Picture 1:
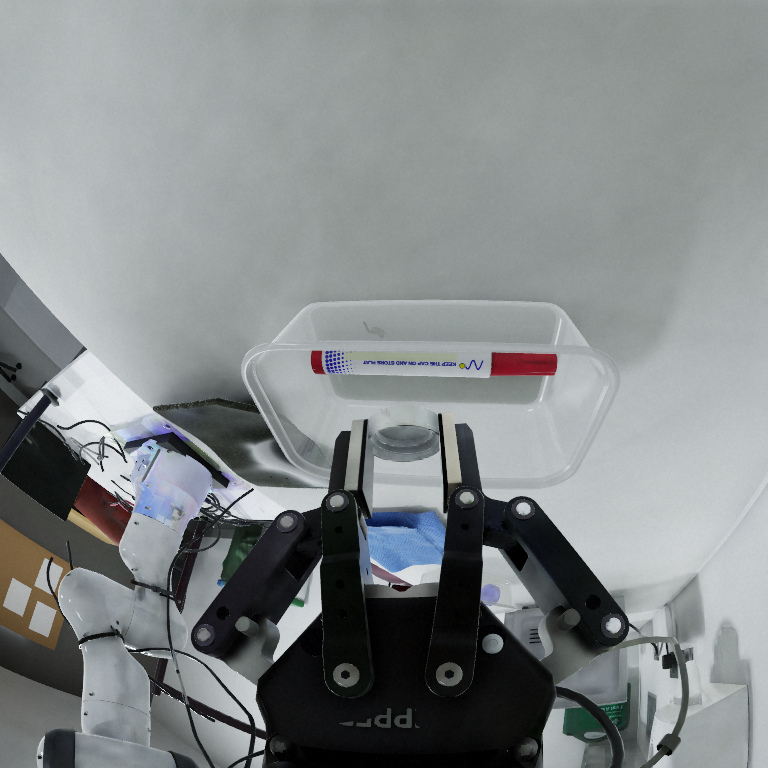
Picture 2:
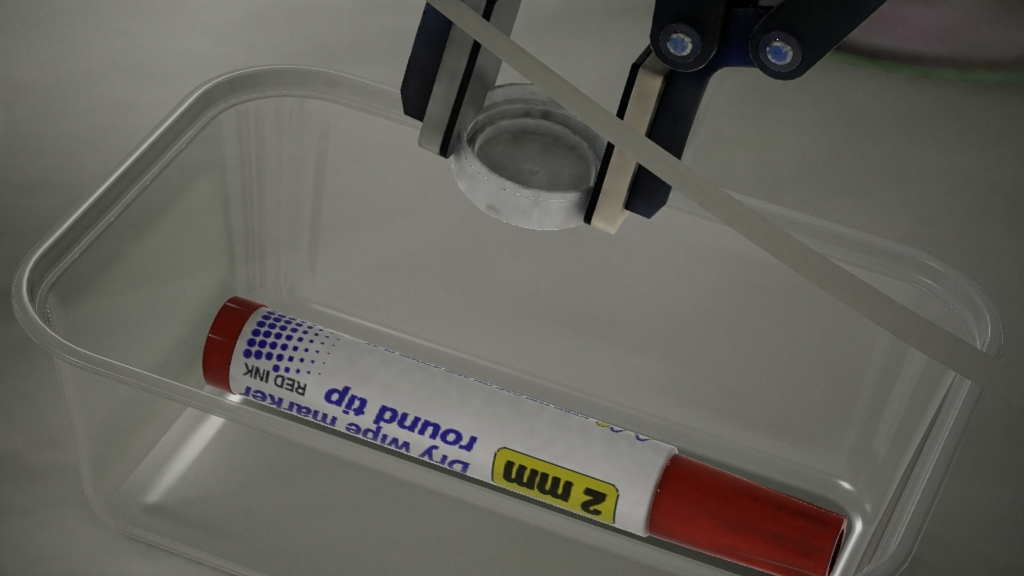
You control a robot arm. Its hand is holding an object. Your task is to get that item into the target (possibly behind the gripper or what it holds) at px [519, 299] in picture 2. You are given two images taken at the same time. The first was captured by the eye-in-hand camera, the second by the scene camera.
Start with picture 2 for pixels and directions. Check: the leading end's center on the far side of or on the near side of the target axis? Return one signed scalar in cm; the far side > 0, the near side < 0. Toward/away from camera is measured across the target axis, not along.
+2.5

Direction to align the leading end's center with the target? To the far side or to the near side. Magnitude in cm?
2.5 cm to the near side

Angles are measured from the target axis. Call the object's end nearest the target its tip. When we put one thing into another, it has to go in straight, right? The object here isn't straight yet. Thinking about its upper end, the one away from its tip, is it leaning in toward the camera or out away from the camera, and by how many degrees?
In toward the camera, 7 degrees.

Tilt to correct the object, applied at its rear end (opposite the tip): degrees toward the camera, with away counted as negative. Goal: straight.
-7°

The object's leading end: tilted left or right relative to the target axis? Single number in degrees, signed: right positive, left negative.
-5

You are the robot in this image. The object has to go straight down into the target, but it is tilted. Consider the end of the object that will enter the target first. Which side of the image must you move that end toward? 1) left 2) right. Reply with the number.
2

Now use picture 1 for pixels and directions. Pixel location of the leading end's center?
[404, 424]

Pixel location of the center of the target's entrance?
[427, 434]

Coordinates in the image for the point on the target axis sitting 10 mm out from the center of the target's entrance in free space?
[425, 451]

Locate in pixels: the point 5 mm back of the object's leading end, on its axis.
[404, 435]

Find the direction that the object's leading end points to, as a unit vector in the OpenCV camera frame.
[0.01, -0.79, 0.61]

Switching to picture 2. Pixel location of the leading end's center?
[531, 174]

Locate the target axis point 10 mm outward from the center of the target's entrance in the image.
[525, 256]

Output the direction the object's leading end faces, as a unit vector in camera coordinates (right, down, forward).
[-0.19, 0.71, 0.68]

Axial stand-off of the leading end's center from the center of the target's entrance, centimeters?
1.2 cm

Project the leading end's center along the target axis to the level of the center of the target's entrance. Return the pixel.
[524, 225]

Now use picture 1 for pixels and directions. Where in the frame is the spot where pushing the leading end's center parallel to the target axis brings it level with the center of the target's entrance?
[406, 403]
